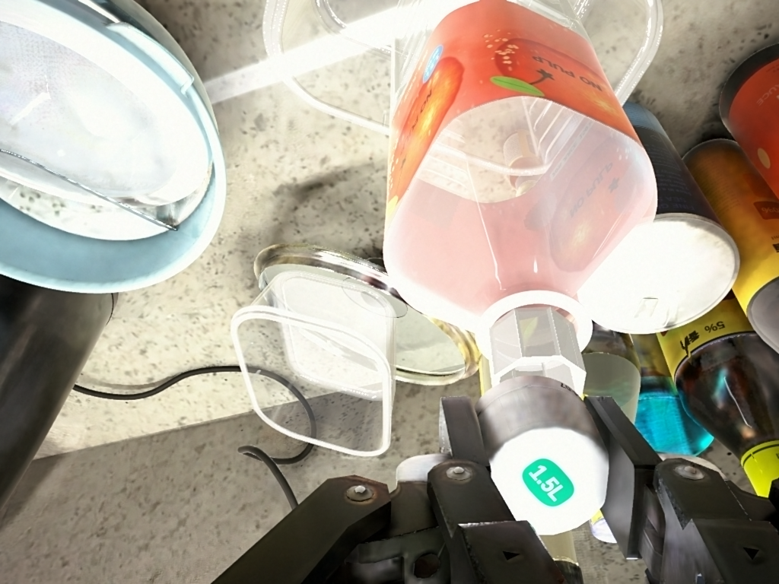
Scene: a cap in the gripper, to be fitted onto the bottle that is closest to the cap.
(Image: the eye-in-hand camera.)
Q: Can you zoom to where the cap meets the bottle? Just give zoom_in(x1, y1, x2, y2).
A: zoom_in(390, 310, 660, 580)
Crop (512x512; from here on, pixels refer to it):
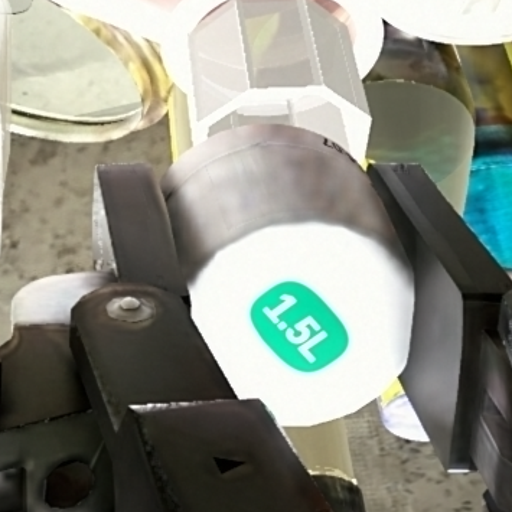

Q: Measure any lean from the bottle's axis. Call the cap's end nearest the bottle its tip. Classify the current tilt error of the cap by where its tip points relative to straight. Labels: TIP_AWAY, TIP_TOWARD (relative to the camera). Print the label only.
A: TIP_AWAY

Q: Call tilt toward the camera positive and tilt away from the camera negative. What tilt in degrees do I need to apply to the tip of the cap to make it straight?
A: +23.2°

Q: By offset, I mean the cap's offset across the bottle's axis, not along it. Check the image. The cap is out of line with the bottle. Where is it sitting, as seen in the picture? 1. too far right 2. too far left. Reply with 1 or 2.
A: 2

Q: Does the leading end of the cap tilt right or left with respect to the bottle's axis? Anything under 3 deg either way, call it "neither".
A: Left

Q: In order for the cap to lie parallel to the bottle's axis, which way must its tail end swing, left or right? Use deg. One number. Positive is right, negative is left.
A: -6.9
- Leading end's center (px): (261, 227)
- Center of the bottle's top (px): (280, 143)
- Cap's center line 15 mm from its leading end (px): (285, 291)
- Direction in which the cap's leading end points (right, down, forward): [0.00, -0.32, 0.95]
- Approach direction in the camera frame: [0.03, -0.68, 0.73]
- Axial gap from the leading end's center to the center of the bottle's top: 13.6 mm
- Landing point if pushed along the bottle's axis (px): (249, 147)
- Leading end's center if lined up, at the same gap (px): (295, 223)
